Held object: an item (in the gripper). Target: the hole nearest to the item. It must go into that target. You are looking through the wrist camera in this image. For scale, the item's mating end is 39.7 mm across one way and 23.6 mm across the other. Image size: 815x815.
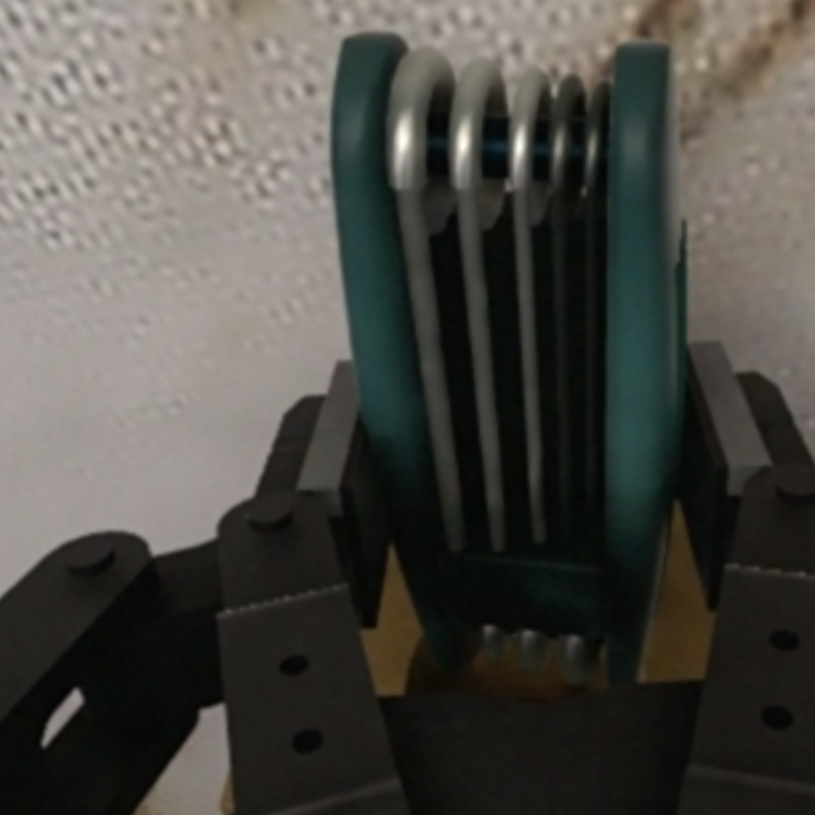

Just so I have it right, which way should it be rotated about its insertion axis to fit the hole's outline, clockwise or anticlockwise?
Anticlockwise
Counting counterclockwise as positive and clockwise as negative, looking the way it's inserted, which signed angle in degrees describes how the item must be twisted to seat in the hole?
8°
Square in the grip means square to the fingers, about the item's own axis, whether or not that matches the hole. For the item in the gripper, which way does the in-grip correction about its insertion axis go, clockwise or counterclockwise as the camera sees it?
counterclockwise
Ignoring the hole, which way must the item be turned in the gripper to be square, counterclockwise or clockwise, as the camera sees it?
It must be turned counterclockwise in the gripper.
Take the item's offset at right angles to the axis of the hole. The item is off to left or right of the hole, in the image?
Right
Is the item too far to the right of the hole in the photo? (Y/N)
Y
